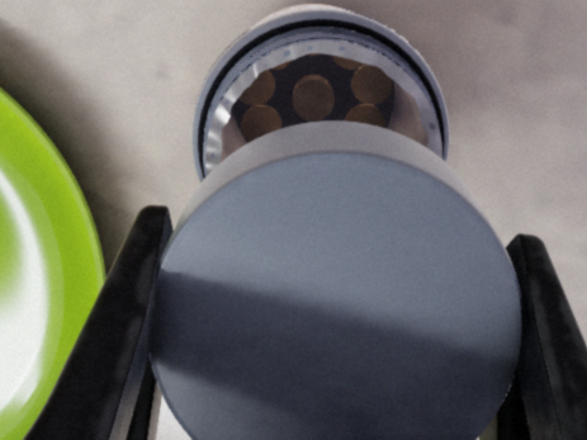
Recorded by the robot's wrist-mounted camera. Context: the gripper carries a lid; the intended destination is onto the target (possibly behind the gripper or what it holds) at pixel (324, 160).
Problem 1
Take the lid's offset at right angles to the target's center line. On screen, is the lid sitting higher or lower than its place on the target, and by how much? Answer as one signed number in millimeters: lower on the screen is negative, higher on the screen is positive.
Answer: -14.3 mm
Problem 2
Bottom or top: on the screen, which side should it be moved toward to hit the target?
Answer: top
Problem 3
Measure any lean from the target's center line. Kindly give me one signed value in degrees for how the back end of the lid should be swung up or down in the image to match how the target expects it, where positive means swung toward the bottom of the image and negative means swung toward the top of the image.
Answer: -3°
